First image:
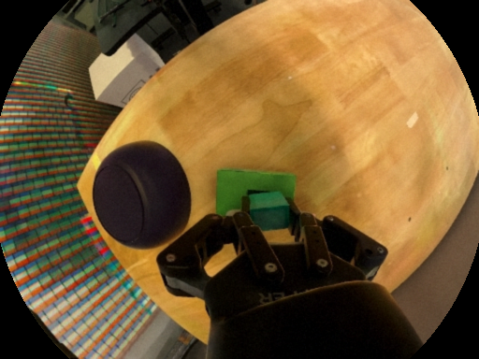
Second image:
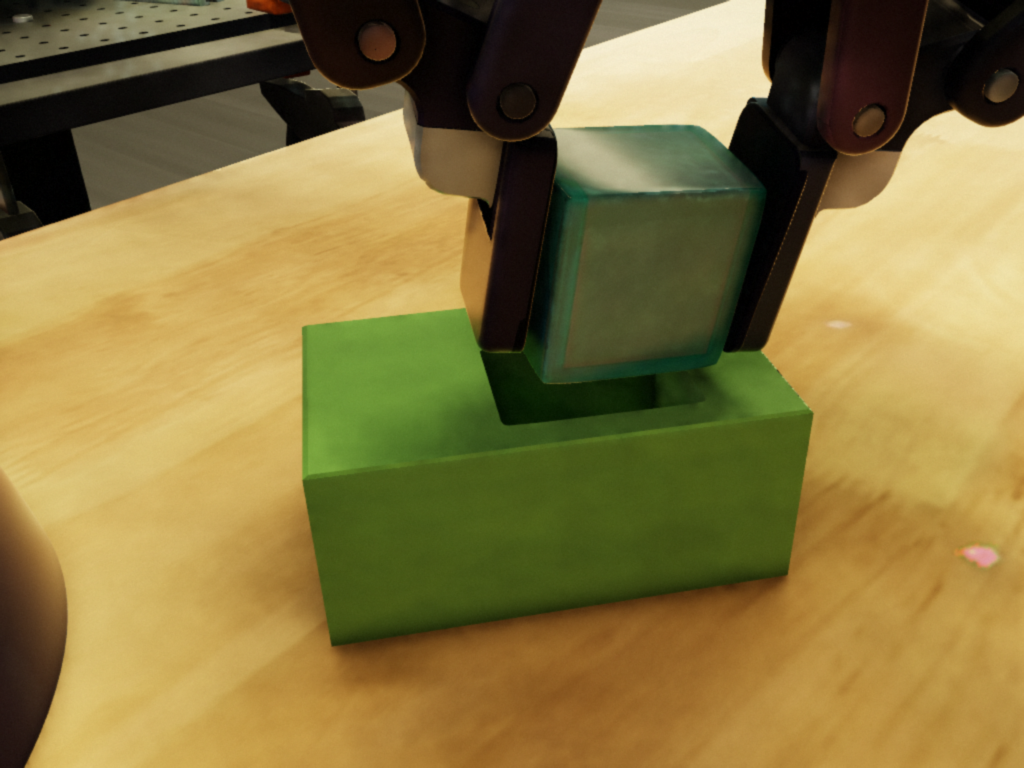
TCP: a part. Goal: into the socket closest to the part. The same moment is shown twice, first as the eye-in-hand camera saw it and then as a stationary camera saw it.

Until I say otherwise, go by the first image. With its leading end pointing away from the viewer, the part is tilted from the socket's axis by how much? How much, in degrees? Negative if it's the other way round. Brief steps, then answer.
Leading end at (265, 203)
30 mm back along its center line: (269, 218)
If it were straight, that would be at (265, 213)
The difference has a component of 5.3 px away from the viewer
At about 1.1 px/mm, that's 5.3 / 1.1 = 4.8 mm
Its tail end leans asin(4.8 / 30) = 9° that way, so its leading end points toward the viewer
Answer: -9
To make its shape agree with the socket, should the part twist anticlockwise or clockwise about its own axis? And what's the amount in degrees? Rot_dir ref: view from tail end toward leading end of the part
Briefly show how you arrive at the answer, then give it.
Across its leading end, its midline runs from (249, 205) to (280, 201)
Matched to the socket, that would run from (249, 203) to (280, 204)
So it's rolled about 9° anticlockwise
Answer: clockwise, 9°
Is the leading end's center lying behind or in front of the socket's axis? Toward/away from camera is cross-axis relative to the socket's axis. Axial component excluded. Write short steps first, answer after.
The first image: leading end at (265, 203), socket at (262, 203)
The second image: leading end at (603, 335), socket at (587, 374)
Let g be the gap along the axis, d the offset away from the first image's camera, and s the offset to the right in the first image
s ≈ 3.3 mm
In the first image it looks 0.7 mm out along the axis: 0.26 g + 0.96 d - 0.03 s = 0.7
In the second image it looks 6.9 mm out along the axis: 0.86 g - 0.48 d + 0.18 s = 6.9
Solving: g = 6.8 mm, d = -1.0 mm
Answer: in front
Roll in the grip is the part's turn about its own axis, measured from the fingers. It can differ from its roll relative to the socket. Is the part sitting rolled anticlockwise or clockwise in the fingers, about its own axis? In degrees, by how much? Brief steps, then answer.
Across its leading end, its midline runs from (249, 205) to (280, 201)
Square in the fingers, that would run from (249, 203) to (280, 204)
So it's rolled about 9° anticlockwise
Answer: anticlockwise, 9°
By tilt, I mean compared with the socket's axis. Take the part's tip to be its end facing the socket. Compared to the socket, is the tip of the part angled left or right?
Left.
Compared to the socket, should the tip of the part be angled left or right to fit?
Right.
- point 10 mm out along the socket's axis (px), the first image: (261, 205)
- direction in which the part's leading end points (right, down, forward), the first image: [0.02, -0.28, 0.96]
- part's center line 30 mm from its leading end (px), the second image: (637, 180)
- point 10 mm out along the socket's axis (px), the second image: (587, 324)
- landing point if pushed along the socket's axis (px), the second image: (602, 368)
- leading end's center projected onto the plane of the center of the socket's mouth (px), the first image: (265, 202)
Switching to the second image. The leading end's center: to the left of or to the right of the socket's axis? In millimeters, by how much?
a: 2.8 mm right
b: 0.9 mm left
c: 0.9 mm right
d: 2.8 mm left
a
